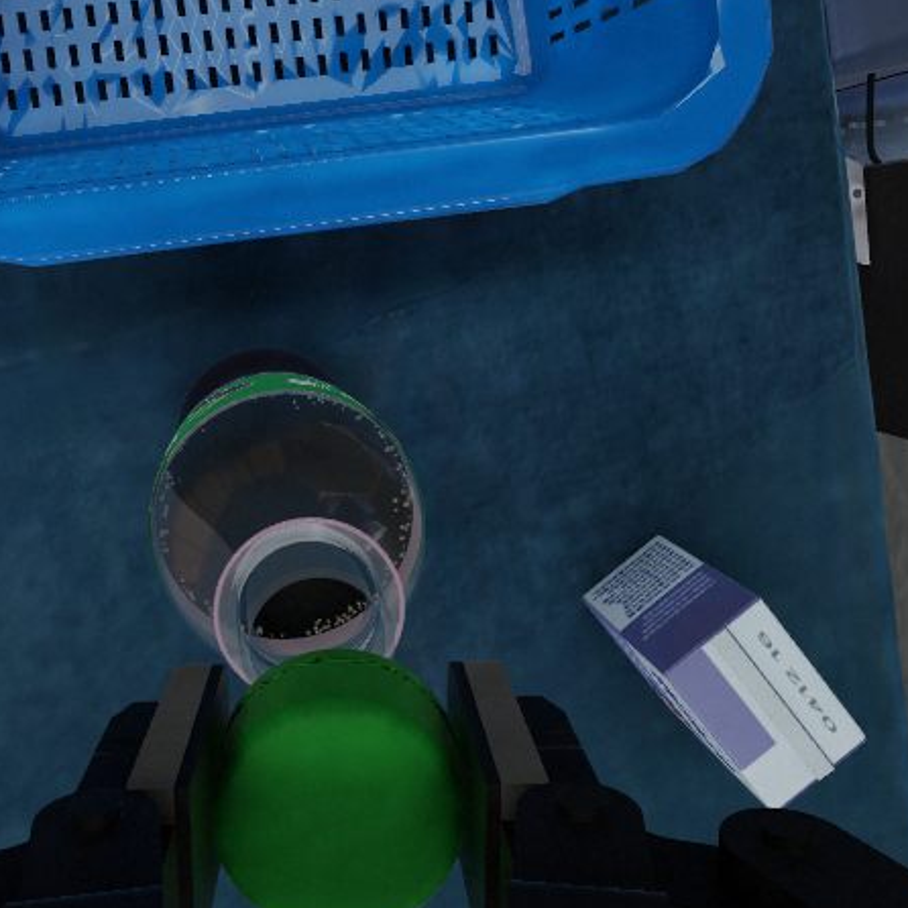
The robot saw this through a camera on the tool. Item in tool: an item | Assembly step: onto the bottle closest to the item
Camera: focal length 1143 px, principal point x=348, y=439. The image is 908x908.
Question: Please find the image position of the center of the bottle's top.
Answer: x=317, y=644

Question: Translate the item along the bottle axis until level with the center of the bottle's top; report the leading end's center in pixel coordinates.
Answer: x=317, y=668

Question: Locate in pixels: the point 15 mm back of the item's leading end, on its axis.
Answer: x=338, y=817

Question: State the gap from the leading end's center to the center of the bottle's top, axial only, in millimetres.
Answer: 34 mm

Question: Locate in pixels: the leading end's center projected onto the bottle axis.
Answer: x=339, y=731

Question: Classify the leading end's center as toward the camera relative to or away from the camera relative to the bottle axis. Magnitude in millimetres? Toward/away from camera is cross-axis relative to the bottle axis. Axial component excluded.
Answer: Away, 4 mm

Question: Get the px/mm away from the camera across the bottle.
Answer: 6.0

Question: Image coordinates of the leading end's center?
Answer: x=338, y=761

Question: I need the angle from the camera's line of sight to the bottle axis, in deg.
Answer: 19.7°

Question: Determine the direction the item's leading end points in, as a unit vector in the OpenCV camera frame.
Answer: [-0.01, -0.16, 0.99]

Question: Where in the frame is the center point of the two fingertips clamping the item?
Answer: x=339, y=751

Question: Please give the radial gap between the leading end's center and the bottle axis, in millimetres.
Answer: 4 mm
